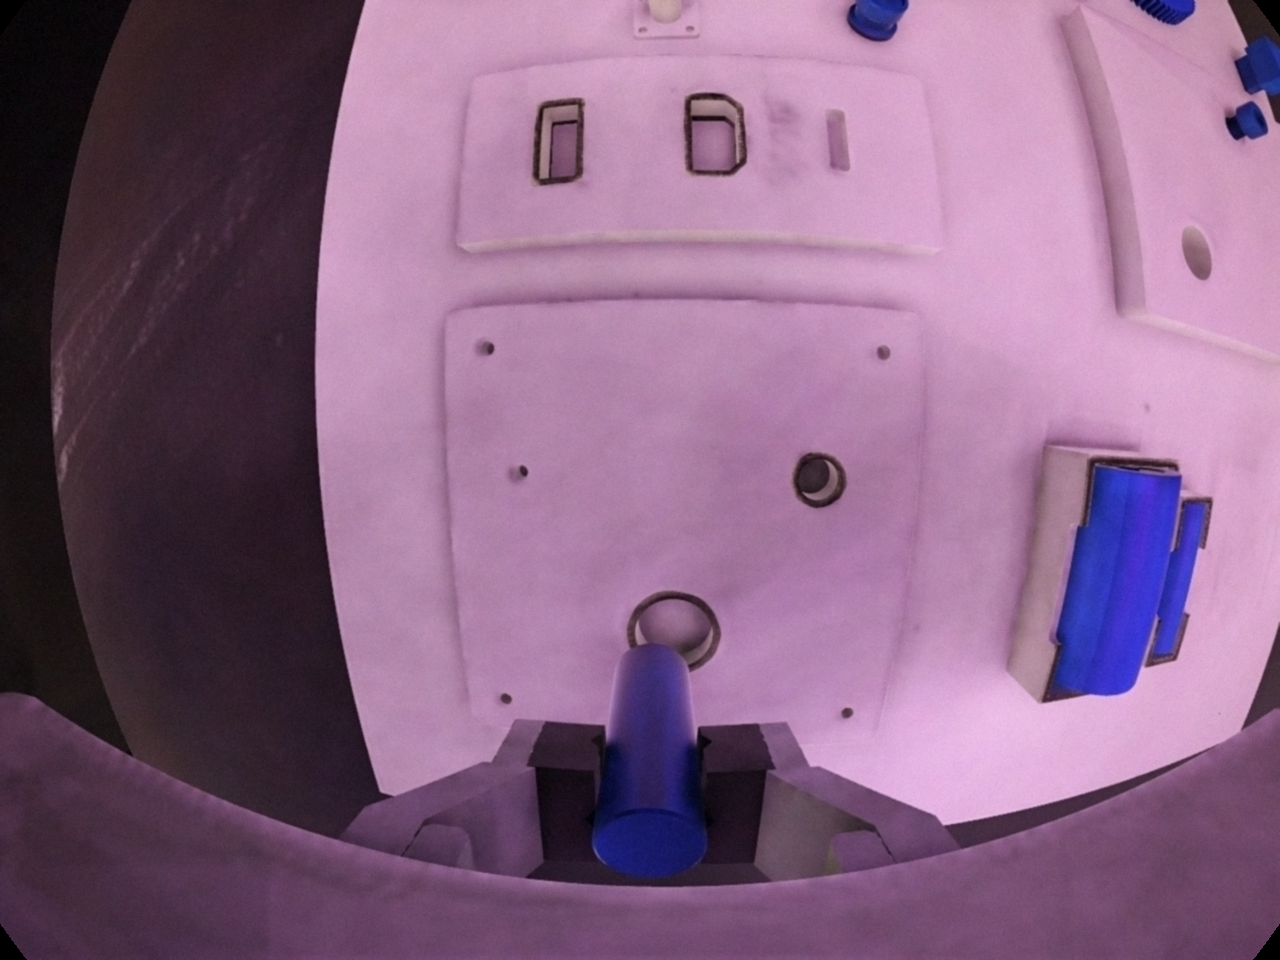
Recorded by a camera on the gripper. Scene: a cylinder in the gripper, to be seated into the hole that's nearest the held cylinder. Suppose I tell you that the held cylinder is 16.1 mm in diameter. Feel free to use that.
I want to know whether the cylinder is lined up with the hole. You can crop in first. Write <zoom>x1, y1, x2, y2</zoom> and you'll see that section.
<zoom>460, 530, 810, 880</zoom>
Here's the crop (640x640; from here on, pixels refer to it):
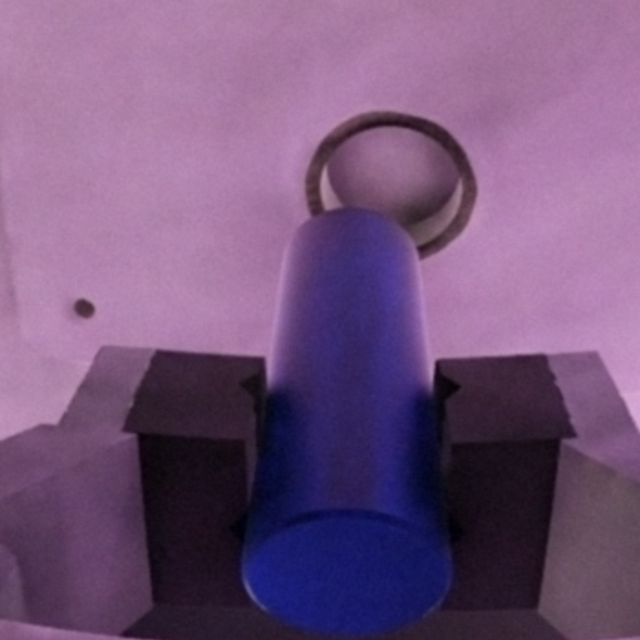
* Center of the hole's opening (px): (390, 191)
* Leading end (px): (351, 264)
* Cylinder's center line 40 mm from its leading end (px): (346, 501)
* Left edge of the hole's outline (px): (319, 182)
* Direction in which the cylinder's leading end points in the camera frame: [0.03, -0.18, 0.98]
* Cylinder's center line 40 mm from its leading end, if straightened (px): (309, 493)
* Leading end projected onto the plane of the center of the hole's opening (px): (360, 208)

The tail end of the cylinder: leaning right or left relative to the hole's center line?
Right

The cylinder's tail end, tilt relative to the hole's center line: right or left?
Right

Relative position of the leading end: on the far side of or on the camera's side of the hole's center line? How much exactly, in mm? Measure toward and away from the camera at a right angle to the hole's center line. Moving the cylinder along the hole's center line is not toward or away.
Far side, 3.0 mm

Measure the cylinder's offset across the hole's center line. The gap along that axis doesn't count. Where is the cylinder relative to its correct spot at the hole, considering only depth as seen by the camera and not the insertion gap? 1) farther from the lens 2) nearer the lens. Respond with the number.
1

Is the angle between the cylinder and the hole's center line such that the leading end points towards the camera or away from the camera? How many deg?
Towards, 0.8°

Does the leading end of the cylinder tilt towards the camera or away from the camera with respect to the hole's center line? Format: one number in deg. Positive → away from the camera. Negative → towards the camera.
-0.8
